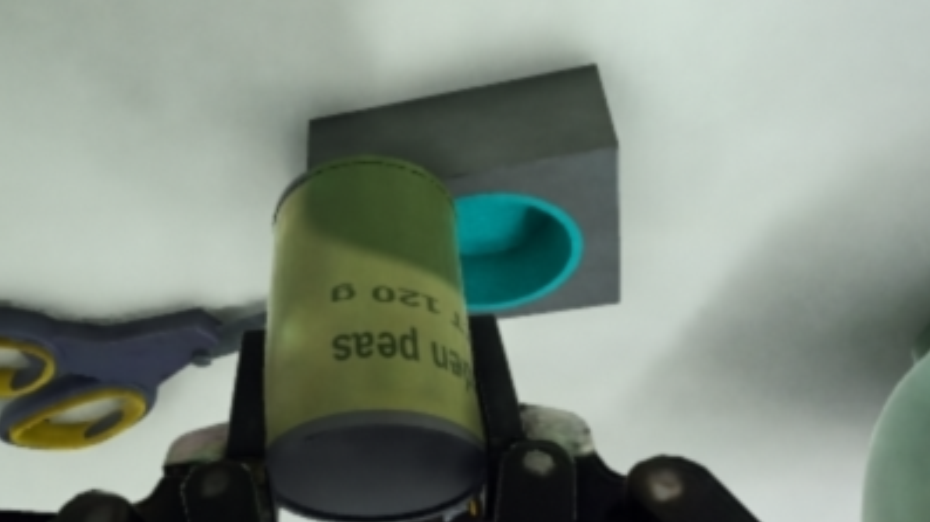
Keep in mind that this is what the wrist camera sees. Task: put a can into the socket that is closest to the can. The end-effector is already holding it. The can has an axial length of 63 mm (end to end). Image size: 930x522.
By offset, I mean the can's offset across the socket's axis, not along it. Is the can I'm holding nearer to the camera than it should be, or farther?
It's nearer than it should be.

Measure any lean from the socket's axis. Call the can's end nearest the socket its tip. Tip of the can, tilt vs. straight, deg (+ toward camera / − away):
-2°

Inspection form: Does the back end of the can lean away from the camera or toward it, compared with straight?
The back end leans 2° toward the camera.

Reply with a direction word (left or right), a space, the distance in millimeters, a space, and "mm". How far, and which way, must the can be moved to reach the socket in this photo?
right 28.3 mm

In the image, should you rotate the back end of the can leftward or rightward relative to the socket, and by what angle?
Leftward, 2°

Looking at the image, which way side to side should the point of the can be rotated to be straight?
Right

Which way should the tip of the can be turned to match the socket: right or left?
Right
